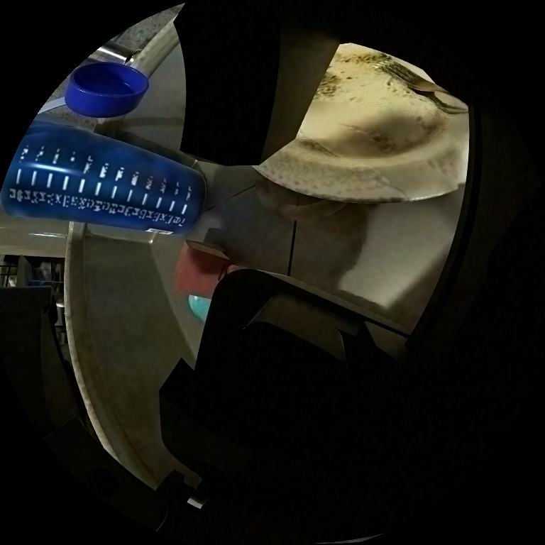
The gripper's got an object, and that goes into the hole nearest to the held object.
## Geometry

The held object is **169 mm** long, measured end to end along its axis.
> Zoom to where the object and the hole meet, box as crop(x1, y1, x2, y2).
crop(170, 210, 270, 310)
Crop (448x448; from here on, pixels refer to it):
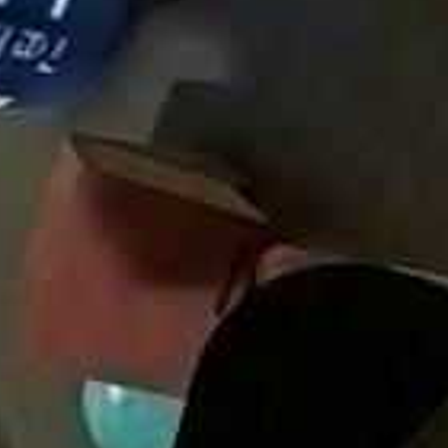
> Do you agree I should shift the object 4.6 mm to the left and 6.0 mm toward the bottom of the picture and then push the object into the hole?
No. Swing the object's tail end 7.3 degrees to the left and 6.9 degrees toward the top of the picture, pivoting on its leading end. Then make that move, and guide it straight in.
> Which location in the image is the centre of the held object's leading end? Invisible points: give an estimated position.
(261, 262)
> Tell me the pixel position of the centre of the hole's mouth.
(230, 281)
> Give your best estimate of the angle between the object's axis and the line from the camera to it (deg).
36.1 degrees
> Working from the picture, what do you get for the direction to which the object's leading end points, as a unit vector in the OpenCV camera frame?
[-0.60, -0.42, 0.68]
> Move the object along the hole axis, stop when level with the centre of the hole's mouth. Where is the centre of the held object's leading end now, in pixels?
(249, 249)
